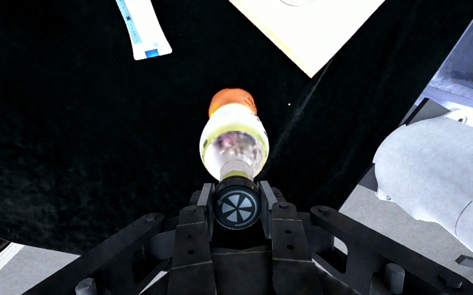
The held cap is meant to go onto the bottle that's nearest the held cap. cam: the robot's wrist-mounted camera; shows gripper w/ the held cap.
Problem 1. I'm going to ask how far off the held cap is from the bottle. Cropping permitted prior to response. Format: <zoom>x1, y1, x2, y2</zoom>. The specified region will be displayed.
<zoom>170, 130, 270, 230</zoom>
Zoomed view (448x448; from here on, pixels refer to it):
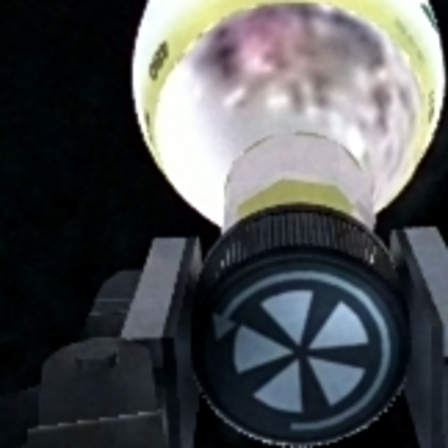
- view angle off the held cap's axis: 27°
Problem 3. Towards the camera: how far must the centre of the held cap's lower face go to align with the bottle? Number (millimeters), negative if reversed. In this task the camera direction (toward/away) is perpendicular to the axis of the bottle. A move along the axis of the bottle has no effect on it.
3.2
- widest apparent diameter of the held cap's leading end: 204 px
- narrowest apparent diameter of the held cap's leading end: 185 px
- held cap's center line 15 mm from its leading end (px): (300, 347)
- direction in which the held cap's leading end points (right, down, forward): [-0.02, -0.25, 0.97]
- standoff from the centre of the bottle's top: 11.7 mm
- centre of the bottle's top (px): (297, 236)
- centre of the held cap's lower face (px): (298, 297)
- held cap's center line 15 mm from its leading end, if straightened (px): (301, 365)
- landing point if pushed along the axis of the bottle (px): (296, 252)
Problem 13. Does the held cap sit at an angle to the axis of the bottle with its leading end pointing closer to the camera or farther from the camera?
farther
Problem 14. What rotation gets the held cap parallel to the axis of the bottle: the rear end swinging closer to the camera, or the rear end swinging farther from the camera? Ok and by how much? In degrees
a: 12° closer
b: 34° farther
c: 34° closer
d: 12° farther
d
